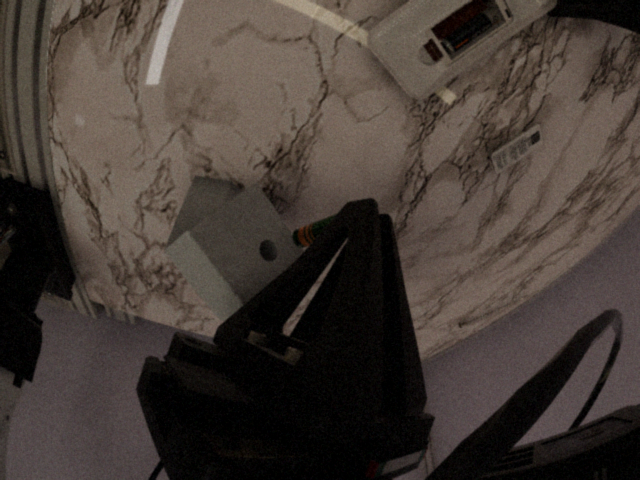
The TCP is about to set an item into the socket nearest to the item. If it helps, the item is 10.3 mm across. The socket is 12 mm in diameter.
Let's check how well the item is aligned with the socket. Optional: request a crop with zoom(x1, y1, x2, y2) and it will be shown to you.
zoom(240, 200, 340, 300)
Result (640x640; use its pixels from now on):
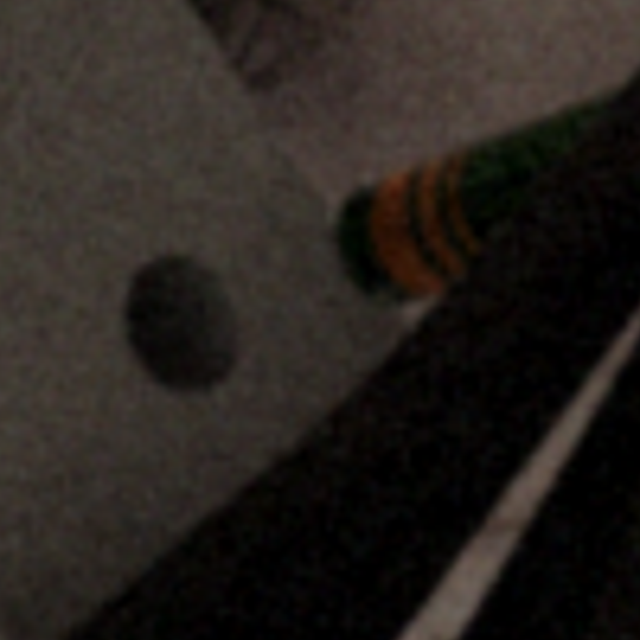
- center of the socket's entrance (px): [183, 324]
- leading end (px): [374, 249]
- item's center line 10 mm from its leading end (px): [462, 218]
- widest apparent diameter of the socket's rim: 142 px
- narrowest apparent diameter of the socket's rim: 111 px
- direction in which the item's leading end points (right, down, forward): [-0.72, 0.23, 0.65]
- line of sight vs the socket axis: 38°
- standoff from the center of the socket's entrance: 18 mm
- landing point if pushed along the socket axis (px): [239, 300]
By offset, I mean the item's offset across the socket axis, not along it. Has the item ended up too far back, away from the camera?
Yes
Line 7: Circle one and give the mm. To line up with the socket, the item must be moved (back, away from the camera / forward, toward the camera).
Forward, toward the camera, 7 mm
